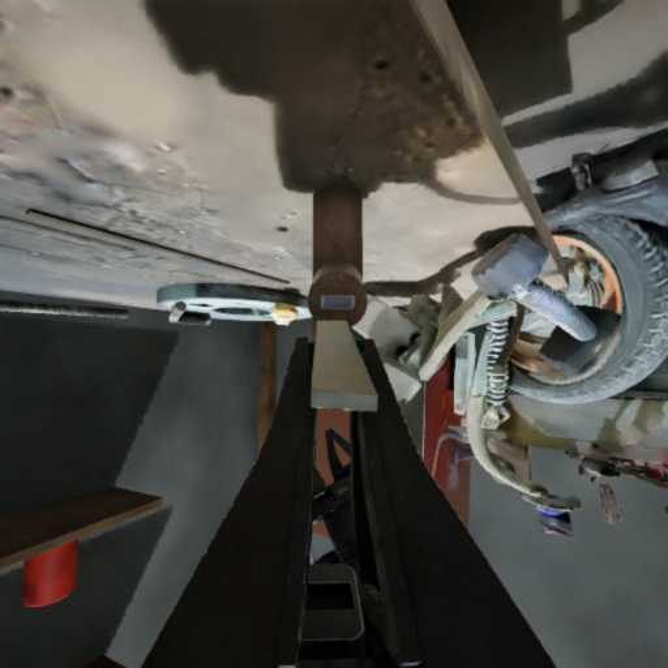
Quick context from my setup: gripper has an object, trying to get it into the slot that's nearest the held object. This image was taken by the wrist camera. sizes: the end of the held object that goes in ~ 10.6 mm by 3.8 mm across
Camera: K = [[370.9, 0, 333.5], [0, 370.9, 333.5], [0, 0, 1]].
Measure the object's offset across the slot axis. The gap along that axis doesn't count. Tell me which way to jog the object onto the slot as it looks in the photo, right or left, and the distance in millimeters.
Right, 2 millimeters

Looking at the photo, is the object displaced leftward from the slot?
Yes

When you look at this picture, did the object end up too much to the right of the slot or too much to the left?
left

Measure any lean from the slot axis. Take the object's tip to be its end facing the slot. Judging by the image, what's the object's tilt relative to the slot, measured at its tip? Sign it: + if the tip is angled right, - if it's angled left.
-3.4°

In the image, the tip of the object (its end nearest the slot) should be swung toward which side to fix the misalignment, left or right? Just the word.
right

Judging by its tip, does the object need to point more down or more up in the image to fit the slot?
up
